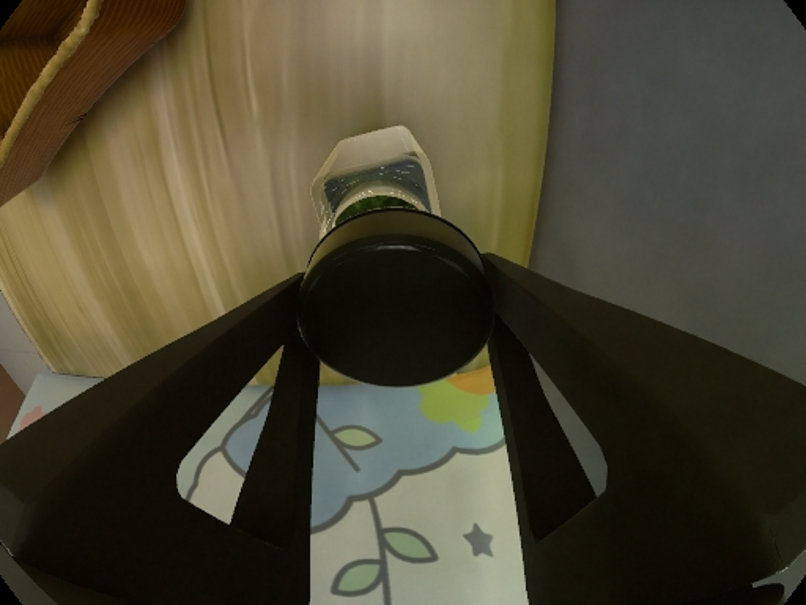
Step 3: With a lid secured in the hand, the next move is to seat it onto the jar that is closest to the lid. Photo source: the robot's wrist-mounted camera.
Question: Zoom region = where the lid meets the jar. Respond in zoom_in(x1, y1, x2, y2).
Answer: zoom_in(270, 160, 520, 410)
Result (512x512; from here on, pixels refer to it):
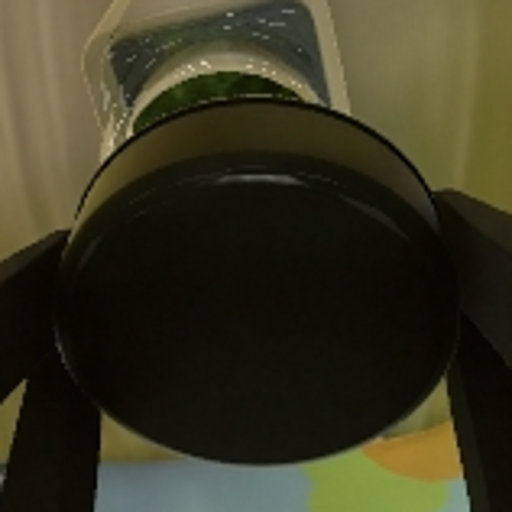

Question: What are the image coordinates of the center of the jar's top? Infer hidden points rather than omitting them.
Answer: [226, 178]

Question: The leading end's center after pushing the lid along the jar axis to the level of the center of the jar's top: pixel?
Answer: [251, 177]

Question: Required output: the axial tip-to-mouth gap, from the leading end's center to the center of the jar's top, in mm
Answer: 23 mm

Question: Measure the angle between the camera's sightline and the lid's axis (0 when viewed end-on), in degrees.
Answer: 37 deg

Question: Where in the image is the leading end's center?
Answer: [258, 269]

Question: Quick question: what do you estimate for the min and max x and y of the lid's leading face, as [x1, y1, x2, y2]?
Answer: [73, 93, 444, 396]

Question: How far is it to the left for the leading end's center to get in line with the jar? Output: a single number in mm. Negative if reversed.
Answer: +4

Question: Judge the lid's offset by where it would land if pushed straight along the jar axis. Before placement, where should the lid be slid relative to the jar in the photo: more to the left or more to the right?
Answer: It should be slid more to the left.

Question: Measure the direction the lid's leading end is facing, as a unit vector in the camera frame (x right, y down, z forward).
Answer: [0.00, -0.63, 0.78]

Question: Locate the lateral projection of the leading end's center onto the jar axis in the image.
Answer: [227, 270]
